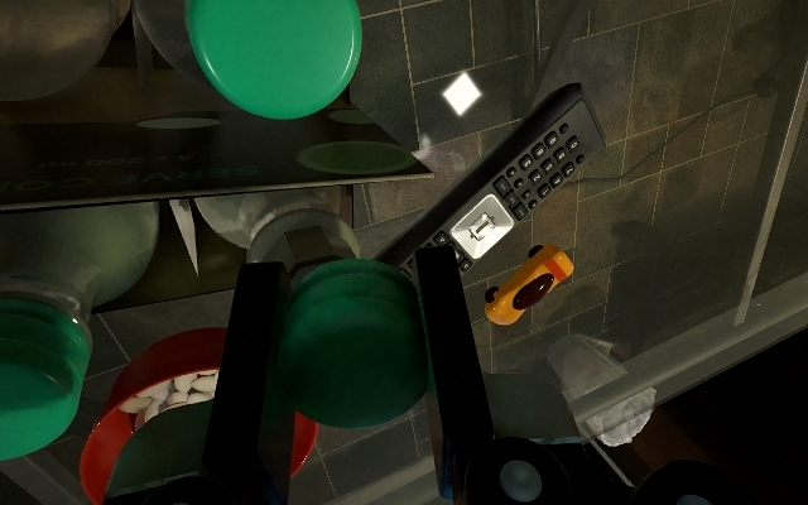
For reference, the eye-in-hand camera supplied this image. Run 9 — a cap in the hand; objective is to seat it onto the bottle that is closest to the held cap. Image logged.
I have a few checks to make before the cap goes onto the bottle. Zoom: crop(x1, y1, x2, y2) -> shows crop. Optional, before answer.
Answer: crop(150, 110, 440, 400)
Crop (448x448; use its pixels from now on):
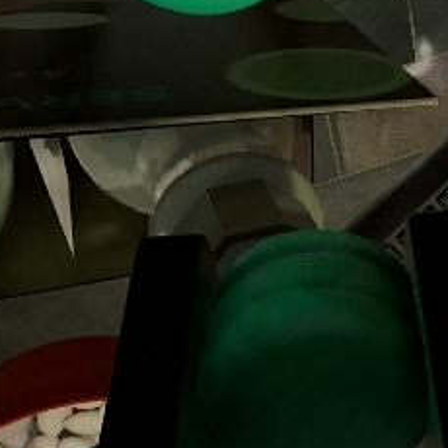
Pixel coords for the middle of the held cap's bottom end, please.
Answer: x=316, y=316
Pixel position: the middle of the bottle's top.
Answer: x=265, y=290
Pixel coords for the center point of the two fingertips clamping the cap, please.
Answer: x=315, y=282
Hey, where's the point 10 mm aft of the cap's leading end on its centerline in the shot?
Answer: x=318, y=371
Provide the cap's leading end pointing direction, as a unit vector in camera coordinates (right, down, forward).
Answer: [-0.10, -0.50, 0.86]
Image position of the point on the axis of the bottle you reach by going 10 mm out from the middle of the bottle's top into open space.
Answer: x=284, y=335
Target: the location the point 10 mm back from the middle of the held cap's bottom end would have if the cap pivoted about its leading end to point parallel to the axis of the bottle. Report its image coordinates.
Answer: x=342, y=368
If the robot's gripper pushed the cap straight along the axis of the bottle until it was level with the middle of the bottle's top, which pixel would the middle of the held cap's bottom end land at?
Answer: x=293, y=269
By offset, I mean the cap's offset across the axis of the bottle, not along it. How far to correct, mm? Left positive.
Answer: 5 mm
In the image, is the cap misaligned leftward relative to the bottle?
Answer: No
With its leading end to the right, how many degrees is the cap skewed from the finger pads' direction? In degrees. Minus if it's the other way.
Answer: -0.6
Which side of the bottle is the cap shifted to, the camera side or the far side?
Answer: The camera side, 1 mm.
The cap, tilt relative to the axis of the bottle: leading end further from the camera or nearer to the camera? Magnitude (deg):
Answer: 5.5 degrees further
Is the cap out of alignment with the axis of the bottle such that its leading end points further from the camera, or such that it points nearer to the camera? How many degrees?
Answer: 5.5 degrees further
